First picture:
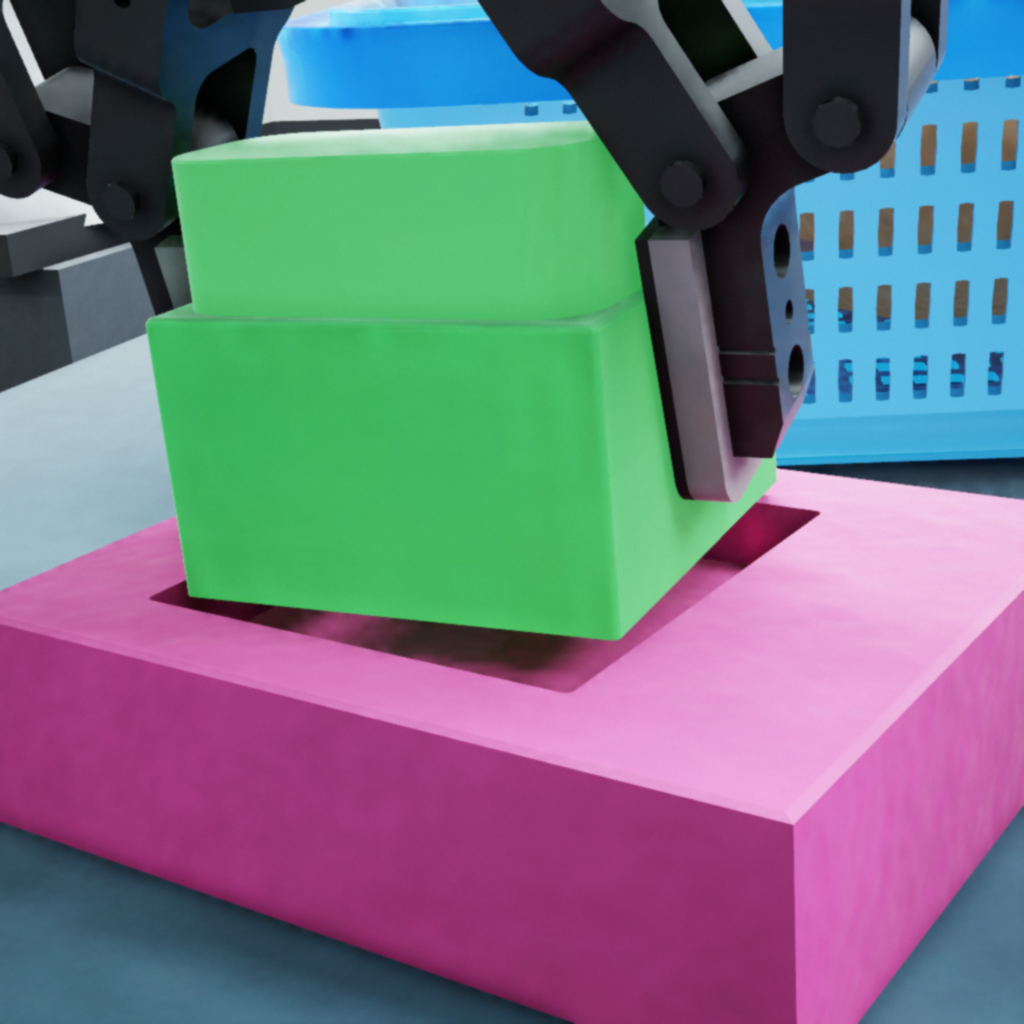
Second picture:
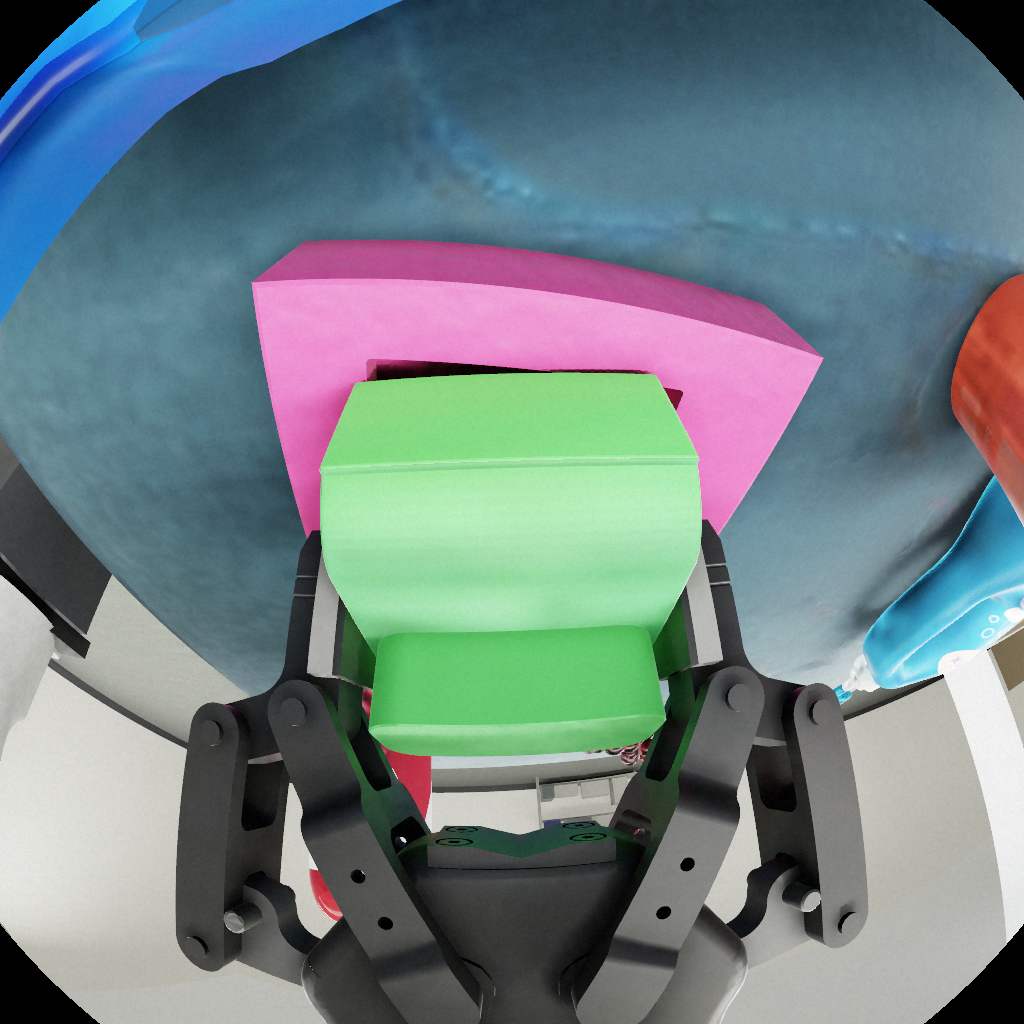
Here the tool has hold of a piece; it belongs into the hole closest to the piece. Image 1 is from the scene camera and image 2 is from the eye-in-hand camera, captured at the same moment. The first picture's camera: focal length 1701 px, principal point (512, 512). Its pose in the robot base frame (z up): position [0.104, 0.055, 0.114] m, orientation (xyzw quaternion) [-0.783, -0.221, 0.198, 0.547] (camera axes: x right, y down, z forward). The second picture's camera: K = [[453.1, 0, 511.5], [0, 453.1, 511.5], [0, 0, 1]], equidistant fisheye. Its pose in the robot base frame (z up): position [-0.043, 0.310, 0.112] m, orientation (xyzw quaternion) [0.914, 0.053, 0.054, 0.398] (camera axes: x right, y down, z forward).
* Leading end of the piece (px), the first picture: (497, 534)
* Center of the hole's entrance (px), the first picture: (494, 554)
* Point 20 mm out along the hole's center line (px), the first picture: (484, 415)
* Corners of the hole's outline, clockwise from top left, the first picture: (145, 599), (443, 458), (823, 511), (569, 694)
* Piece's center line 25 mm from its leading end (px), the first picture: (480, 361)
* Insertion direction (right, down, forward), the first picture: [0.07, 0.94, 0.32]
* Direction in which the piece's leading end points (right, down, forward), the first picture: [0.09, 0.94, 0.32]
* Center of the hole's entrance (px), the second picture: (511, 489)
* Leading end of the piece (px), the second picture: (508, 486)
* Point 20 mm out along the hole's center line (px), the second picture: (516, 553)
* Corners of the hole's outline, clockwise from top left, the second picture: (365, 358), (684, 390), (601, 571), (384, 563)
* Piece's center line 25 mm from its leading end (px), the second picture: (512, 571)
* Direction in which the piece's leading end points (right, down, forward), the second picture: [-0.03, -0.74, 0.68]
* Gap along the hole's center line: 1.8 mm
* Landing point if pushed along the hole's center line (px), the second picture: (508, 480)
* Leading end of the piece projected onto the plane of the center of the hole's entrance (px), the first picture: (498, 546)
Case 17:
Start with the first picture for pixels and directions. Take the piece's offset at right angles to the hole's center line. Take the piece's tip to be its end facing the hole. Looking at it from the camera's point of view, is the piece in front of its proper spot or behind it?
behind
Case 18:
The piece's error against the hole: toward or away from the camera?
Away
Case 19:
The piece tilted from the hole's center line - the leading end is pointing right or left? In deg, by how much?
1° right
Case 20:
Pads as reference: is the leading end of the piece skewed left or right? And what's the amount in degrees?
0°
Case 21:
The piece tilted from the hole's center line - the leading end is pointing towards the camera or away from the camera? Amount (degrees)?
1° towards
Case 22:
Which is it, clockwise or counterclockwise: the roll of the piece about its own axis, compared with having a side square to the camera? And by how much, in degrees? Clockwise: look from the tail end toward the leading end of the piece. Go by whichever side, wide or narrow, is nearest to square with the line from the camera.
28° clockwise
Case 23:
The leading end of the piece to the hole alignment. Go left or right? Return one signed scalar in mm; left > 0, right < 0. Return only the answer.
0.6
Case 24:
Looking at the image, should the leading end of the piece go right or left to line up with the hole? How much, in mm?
0.6 mm left
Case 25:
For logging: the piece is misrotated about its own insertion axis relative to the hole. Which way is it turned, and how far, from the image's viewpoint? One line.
counterclockwise 9 degrees
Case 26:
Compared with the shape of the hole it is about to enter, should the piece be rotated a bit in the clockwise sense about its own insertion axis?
Yes
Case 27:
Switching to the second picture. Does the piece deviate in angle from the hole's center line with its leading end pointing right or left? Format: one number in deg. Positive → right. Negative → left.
1
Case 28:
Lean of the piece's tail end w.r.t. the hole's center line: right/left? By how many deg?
1° left
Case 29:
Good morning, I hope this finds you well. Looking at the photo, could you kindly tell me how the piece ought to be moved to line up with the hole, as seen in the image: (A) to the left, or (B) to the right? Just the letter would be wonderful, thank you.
B
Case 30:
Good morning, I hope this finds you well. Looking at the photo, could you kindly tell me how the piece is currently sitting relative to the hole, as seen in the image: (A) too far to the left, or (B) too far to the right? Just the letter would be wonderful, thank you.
A
